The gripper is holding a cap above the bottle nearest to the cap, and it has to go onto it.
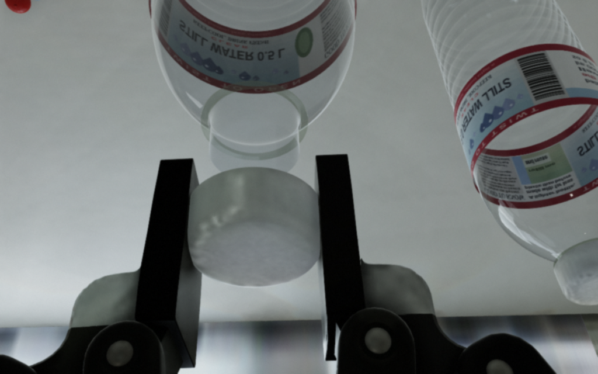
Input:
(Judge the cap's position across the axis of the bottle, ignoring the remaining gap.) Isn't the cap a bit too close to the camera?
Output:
Yes
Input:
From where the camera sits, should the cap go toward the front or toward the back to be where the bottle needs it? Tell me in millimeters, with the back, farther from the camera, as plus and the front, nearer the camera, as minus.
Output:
+6.2 mm
